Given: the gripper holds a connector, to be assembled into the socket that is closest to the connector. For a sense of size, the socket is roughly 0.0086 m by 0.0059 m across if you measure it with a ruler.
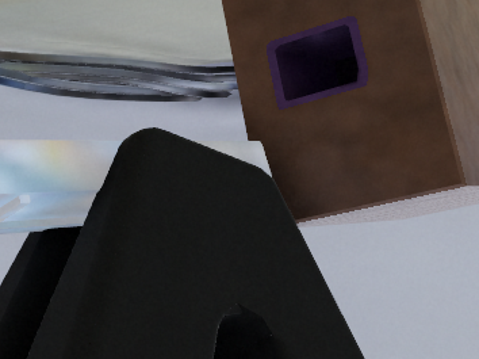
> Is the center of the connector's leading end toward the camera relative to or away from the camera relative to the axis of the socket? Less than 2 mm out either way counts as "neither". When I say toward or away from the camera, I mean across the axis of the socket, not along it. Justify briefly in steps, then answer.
Leading end at x=245, y=179, socket at x=316, y=63
Gap along the axis ≈ 10.5 mm
Pushed straight in, it lands at x=296, y=180
Its miss has a component of 7.0 px away from the camera
Scale that way ≈ 8.93 px/mm
Offset = 7.0 / 8.93 = 0.8 mm
Answer: neither
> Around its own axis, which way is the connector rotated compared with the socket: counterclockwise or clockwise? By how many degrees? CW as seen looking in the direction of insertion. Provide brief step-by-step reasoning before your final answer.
Across its leading end, its midline runs from x=238, y=154 to x=252, y=204
Matched to the socket, that would run from x=240, y=153 to x=250, y=205
So it's rolled about 9° counterclockwise
Answer: Counterclockwise, 9°
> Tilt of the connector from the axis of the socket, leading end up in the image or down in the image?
Up
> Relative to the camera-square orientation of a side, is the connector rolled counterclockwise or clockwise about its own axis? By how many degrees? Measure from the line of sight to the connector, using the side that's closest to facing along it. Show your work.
Across its leading end, its midline runs from x=238, y=154 to x=252, y=204
Square to the camera, that would run from x=244, y=152 to x=246, y=206
So it's rolled about 19° counterclockwise
Answer: Counterclockwise, 19°
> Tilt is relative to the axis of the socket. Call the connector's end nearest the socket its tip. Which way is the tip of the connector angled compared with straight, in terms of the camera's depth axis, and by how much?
Toward the camera, 13°
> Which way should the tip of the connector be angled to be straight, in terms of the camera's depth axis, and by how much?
Away from the camera, 13°
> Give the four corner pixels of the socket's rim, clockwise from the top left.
x=274, y=46, x=348, y=23, x=361, y=80, x=285, y=101
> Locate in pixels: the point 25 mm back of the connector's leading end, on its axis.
x=17, y=187
